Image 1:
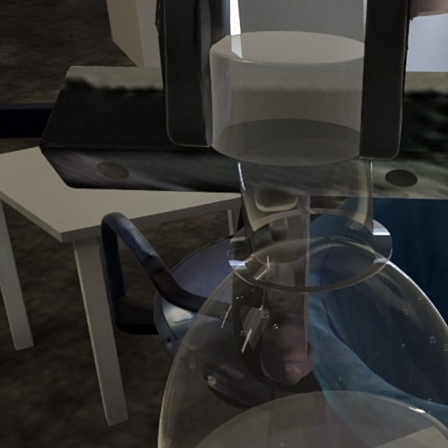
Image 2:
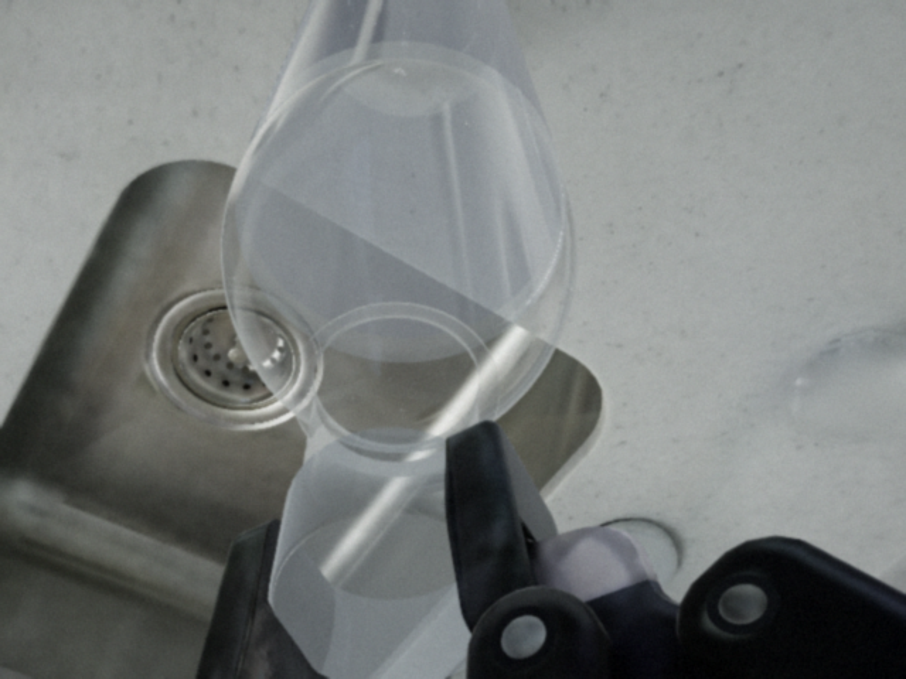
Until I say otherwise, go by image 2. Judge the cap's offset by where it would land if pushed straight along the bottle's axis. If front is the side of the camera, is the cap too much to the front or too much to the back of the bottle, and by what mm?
Too much to the back, 3.8 mm.
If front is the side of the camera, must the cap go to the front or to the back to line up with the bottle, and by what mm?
To the front, 3.8 mm.
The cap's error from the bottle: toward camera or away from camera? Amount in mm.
Away from camera, 3.8 mm.
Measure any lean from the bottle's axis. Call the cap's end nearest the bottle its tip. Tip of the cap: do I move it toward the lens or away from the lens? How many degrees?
Toward the lens, 6°
